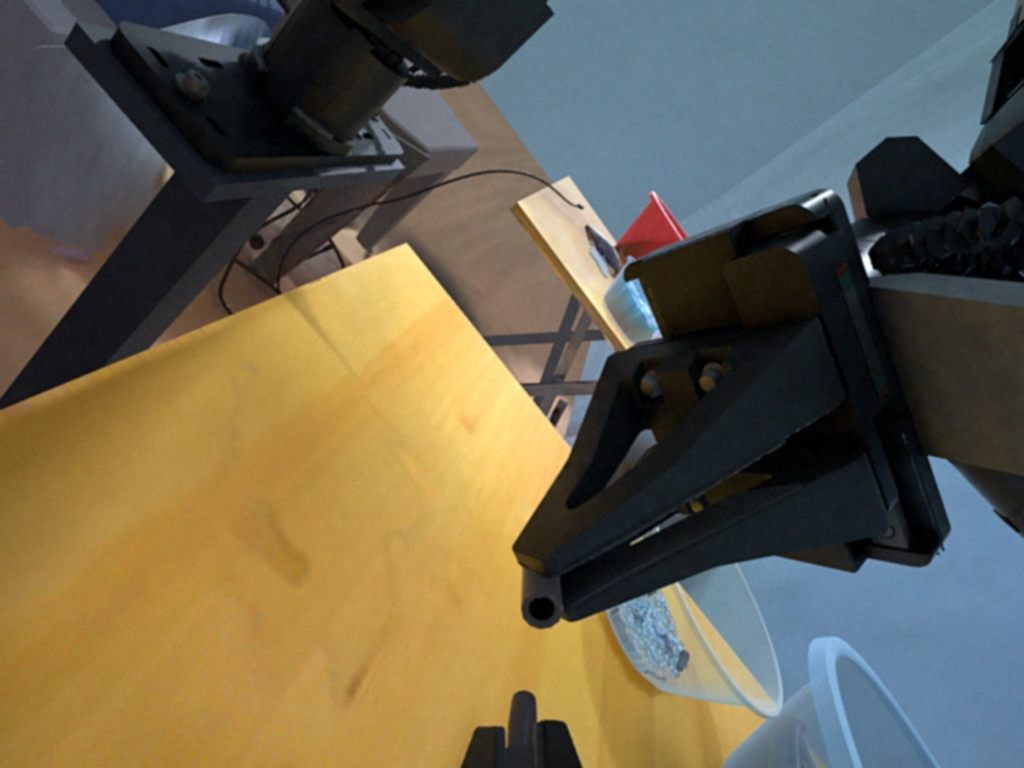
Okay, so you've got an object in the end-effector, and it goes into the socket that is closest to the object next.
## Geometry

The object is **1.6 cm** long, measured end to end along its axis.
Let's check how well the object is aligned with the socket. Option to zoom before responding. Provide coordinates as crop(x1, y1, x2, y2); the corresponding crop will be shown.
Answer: crop(420, 518, 670, 768)
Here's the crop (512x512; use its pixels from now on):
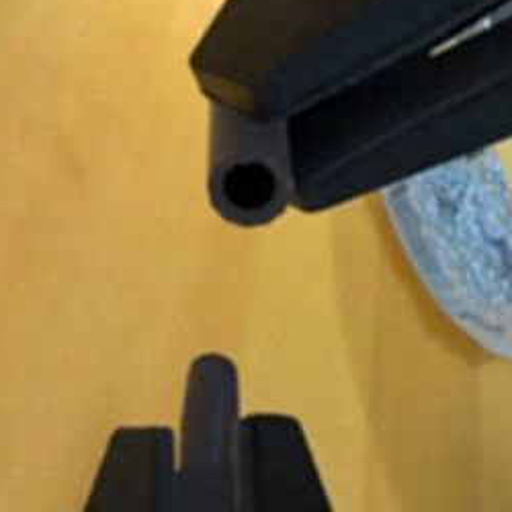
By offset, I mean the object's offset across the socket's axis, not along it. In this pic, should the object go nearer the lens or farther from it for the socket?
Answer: Nearer
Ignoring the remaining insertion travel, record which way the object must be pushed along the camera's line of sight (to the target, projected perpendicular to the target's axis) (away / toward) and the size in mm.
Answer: Toward, 9 mm
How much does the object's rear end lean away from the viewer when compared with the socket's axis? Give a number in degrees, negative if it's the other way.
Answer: 0
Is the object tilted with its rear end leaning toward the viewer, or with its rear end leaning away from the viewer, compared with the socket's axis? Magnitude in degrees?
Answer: 0 degrees
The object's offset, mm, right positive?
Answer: -3 mm
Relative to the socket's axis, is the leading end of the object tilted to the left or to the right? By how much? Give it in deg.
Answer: Right, 1 degree
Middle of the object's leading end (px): (212, 374)
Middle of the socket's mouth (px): (249, 189)
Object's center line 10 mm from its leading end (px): (207, 469)
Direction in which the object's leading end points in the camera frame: [0.06, -0.20, 0.98]
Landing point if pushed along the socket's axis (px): (217, 266)
